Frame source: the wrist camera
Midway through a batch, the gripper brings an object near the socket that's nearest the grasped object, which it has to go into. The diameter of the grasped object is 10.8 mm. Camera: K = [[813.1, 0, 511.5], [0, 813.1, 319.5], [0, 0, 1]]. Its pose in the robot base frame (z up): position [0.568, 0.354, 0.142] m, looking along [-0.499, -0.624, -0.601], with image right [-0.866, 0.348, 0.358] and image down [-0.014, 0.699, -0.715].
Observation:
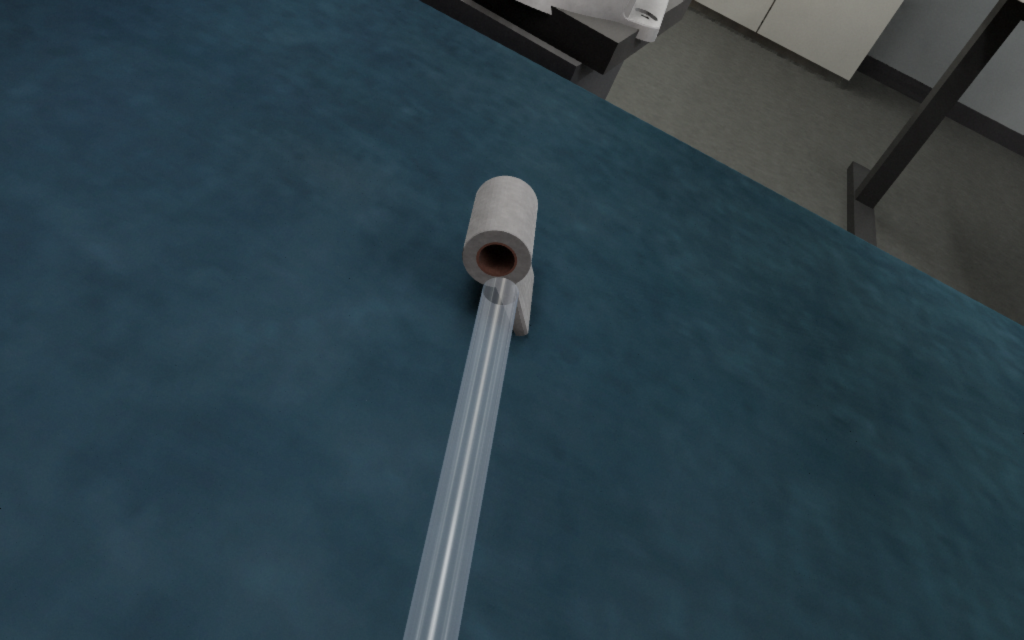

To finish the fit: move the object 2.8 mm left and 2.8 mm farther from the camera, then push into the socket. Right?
Not yet. Swing the object's back end 5° closer to the camera, pivoting on its leading end. Then make that move, and guide it straight in.
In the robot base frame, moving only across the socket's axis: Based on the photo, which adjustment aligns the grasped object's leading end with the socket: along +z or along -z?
-z
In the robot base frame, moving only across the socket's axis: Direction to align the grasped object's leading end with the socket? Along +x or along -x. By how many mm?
1.9 mm +x
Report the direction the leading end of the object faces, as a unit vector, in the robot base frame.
[-0.46, -0.88, 0.10]
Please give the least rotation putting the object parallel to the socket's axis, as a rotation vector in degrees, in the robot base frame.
[5, -2, 0]
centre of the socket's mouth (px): (496, 259)
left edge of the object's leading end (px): (482, 288)
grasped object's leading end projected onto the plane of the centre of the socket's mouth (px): (506, 254)
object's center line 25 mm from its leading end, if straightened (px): (492, 345)
